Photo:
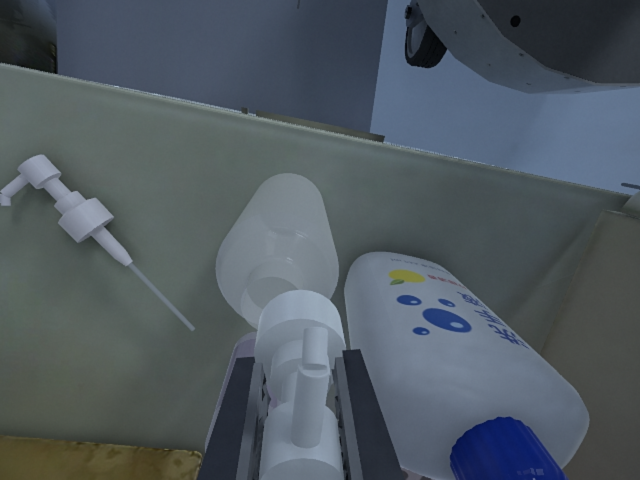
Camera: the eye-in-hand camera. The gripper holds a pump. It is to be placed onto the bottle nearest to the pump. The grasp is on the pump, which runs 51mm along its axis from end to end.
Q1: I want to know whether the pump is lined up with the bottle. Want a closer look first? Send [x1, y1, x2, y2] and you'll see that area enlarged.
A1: [150, 140, 490, 480]
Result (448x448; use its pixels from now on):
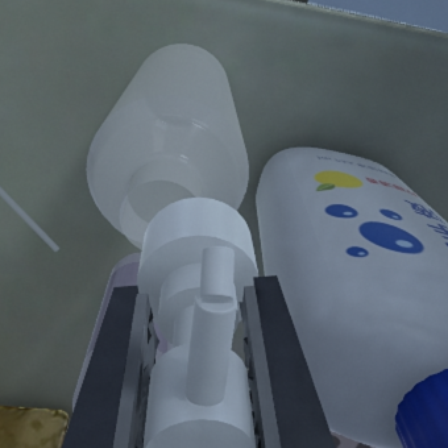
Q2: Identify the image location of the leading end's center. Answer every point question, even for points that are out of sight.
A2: (197, 243)
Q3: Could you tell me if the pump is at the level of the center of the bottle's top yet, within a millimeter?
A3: No
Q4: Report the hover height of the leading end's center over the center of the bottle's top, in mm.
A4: 14.7 mm
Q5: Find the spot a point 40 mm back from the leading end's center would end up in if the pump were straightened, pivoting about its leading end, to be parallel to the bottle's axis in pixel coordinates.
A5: (195, 381)
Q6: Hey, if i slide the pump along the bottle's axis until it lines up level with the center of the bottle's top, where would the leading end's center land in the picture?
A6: (198, 214)
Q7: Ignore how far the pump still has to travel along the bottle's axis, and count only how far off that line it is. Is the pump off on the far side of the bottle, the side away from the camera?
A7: Yes
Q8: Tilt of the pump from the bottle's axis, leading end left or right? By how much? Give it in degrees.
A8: Left, 1°
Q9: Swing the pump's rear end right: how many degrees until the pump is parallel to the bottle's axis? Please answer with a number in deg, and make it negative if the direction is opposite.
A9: -1
